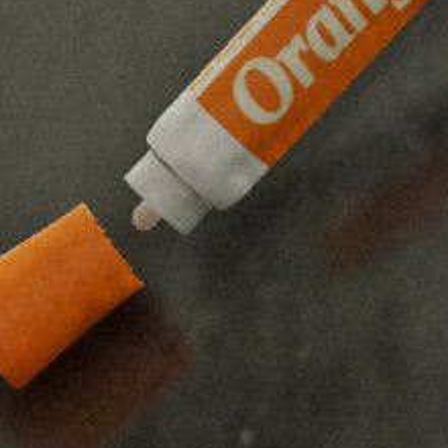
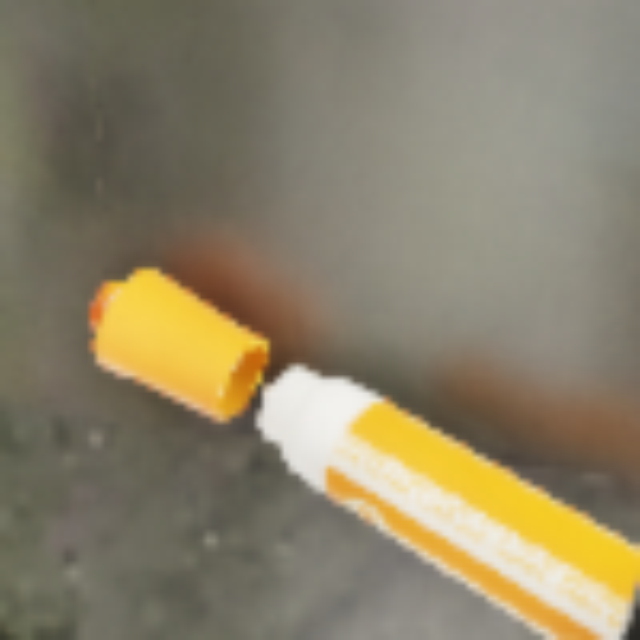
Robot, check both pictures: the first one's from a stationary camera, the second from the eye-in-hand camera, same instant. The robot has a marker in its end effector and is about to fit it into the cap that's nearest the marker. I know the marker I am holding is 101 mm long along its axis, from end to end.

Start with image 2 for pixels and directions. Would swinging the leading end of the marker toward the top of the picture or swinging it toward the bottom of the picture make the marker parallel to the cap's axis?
Down

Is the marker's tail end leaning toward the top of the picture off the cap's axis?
No

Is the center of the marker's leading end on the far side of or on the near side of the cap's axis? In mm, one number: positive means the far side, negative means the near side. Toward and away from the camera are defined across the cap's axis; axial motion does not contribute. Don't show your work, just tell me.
0.0

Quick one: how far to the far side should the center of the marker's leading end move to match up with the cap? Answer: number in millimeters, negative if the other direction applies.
0.0

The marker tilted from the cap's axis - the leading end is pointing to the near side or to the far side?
Far side

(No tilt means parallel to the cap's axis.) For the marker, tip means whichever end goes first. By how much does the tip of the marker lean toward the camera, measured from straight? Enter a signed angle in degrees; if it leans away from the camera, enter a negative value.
-12°

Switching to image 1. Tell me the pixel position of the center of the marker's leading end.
[136, 226]

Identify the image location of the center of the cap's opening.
[112, 244]

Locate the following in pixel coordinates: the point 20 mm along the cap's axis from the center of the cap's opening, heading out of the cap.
[223, 163]

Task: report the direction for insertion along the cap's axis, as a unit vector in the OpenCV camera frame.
[-0.81, 0.59, 0.01]

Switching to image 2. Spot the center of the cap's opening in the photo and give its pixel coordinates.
[243, 380]

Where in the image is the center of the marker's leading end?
[265, 390]

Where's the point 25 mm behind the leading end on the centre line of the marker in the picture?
[387, 465]

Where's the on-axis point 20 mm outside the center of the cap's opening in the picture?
[347, 438]

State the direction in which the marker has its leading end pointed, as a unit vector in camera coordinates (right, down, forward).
[-0.74, -0.40, 0.54]

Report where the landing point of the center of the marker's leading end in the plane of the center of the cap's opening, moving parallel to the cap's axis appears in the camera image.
[244, 378]

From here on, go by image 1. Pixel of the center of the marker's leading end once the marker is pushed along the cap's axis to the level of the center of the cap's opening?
[112, 244]

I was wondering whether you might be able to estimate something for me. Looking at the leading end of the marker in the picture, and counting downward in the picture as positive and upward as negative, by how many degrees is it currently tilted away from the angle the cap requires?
+11°

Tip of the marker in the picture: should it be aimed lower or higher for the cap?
higher

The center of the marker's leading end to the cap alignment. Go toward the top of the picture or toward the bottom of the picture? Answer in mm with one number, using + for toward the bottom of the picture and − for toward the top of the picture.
0.1
